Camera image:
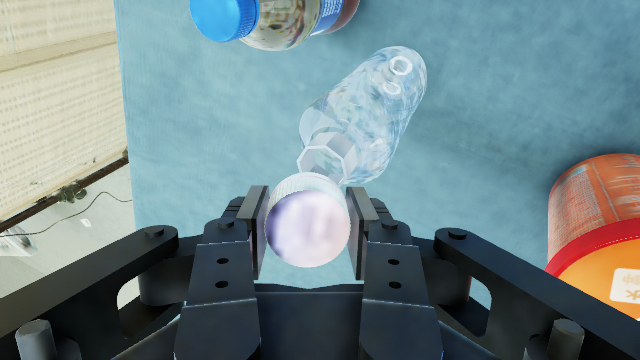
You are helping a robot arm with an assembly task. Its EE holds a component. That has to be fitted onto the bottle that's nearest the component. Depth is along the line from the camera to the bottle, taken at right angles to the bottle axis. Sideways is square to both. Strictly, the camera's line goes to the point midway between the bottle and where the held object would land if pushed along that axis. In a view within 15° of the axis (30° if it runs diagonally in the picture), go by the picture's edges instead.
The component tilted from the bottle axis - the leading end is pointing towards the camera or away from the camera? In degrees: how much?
Away, 24.6°
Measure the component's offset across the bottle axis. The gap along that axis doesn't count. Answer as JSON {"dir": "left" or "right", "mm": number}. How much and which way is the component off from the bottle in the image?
{"dir": "right", "mm": 6}
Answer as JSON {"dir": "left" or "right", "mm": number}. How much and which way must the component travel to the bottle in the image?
{"dir": "left", "mm": 6}
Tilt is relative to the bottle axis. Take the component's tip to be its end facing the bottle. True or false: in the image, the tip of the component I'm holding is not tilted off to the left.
False
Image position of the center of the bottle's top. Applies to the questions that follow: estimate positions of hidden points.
(321, 169)
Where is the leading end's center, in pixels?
(307, 209)
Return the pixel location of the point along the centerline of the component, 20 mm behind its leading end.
(307, 230)
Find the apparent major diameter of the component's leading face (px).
79 px
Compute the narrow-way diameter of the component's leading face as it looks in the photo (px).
73 px
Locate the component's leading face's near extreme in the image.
(328, 177)
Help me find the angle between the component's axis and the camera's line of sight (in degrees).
21.9°
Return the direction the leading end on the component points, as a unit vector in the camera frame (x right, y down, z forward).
[-0.03, -0.30, 0.95]
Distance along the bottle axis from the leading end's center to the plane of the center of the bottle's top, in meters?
0.033 m
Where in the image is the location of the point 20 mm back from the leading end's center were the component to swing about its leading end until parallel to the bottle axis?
(285, 239)
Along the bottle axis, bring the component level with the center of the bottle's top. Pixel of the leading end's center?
(335, 172)
